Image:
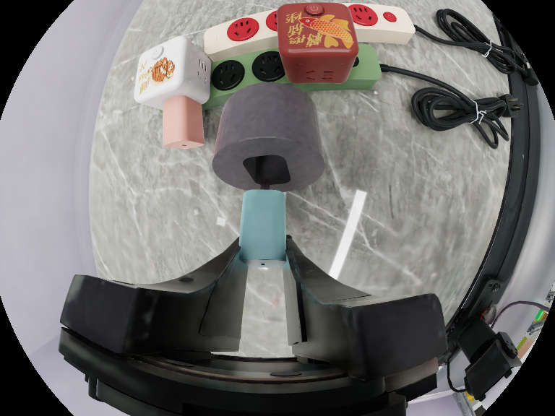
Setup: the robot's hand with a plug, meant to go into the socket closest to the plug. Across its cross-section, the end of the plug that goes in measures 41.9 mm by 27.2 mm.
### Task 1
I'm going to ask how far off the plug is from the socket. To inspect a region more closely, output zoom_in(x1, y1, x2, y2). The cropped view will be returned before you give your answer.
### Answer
zoom_in(190, 140, 380, 330)
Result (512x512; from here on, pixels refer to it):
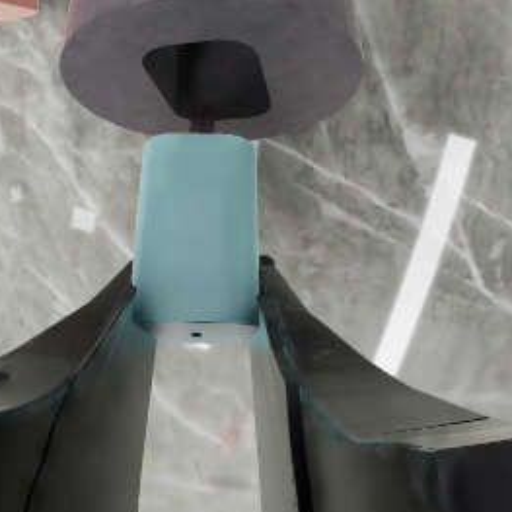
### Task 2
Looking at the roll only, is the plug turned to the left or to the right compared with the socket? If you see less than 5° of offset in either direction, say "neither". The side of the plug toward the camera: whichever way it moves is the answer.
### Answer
Right
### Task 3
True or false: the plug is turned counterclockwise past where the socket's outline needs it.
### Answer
False
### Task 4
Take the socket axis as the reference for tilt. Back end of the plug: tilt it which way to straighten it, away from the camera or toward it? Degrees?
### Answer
Away from the camera, 5°
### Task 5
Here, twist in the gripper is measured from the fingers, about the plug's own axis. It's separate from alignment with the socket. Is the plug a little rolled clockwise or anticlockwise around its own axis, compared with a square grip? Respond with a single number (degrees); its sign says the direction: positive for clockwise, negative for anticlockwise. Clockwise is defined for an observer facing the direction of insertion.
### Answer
0
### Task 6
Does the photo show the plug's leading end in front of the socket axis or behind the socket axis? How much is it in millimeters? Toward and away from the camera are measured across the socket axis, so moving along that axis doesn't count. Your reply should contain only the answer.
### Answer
Behind, 6 mm
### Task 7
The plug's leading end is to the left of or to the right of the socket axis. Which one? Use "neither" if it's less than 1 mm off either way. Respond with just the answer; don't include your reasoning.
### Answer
Left
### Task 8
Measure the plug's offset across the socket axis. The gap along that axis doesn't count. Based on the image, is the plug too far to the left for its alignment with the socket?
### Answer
Yes
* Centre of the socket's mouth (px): [211, 86]
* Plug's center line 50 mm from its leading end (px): [196, 300]
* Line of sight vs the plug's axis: 60°
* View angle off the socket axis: 62°
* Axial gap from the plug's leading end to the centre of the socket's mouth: 6 mm
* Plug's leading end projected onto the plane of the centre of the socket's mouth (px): [203, 95]
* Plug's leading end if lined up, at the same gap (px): [210, 107]
